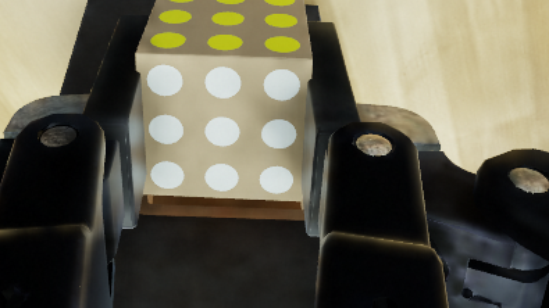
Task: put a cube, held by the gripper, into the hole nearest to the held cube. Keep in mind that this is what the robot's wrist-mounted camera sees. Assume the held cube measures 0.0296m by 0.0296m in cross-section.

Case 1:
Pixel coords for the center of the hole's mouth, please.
x=233, y=143

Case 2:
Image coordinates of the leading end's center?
x=225, y=151

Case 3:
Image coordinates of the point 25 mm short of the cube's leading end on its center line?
x=227, y=40

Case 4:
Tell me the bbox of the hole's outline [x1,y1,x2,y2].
[146, 87, 321, 210]

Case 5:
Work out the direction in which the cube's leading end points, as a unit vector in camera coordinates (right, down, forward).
[-0.02, 0.92, 0.40]

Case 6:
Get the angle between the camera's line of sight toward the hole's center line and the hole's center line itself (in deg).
44.6°

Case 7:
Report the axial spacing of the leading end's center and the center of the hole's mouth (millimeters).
6.2 mm

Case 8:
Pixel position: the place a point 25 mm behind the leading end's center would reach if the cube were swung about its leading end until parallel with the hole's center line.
x=235, y=54

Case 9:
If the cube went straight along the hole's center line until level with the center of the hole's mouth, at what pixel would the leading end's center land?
x=223, y=172

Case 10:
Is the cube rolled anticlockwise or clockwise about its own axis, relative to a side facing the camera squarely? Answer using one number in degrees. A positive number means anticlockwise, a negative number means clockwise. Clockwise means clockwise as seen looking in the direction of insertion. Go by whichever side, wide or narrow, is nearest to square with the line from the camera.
-2.5

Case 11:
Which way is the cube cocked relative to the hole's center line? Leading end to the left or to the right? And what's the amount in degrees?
Right, 4.0°

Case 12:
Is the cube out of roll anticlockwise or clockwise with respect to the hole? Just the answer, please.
Clockwise

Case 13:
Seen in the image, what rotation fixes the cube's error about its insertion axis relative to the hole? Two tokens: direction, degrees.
anticlockwise 4.2

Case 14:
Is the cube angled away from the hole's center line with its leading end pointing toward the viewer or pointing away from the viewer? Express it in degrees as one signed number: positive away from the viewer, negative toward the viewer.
-10.0

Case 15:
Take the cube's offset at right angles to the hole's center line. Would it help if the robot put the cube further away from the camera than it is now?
Yes

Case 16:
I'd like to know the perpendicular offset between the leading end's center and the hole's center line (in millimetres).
8.7 mm
